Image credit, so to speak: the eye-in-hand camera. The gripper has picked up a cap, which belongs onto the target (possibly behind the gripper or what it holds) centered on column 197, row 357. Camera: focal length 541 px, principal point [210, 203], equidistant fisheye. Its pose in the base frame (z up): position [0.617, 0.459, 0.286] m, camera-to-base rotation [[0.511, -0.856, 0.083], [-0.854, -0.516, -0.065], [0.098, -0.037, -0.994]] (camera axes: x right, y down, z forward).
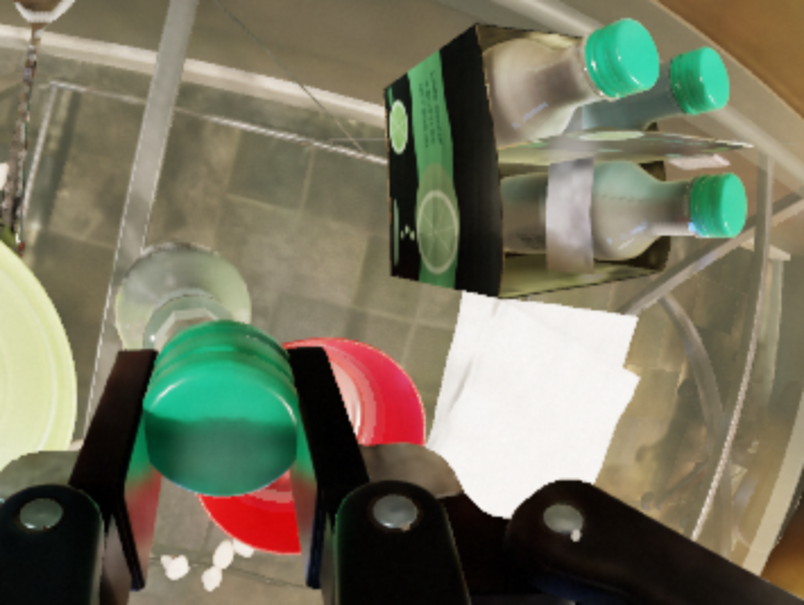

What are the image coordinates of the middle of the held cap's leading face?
[223, 385]
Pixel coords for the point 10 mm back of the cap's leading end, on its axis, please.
[222, 415]
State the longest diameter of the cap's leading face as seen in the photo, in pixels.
146
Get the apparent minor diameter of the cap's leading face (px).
124
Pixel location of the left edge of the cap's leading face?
[151, 381]
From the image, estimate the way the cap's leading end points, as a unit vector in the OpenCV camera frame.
[0.04, -0.18, 0.98]
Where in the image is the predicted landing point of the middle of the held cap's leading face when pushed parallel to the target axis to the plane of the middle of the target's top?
[206, 344]
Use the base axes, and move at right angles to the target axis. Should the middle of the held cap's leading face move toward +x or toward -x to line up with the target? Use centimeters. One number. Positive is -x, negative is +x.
0.38
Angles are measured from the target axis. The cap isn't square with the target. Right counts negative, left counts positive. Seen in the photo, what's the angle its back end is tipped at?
8°
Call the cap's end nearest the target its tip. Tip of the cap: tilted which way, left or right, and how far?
8° to the right
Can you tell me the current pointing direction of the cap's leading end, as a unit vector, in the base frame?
[0.26, -0.01, -0.97]
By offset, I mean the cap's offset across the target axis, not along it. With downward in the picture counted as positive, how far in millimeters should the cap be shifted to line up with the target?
+3.1 mm
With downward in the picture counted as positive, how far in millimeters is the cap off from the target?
-3.1 mm
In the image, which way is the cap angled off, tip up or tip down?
Tip up
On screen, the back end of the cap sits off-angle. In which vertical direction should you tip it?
Up
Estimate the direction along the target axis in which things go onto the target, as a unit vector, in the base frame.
[0.00, 0.00, -1.00]
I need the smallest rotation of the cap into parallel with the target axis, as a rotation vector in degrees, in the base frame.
[0, 15, 0]
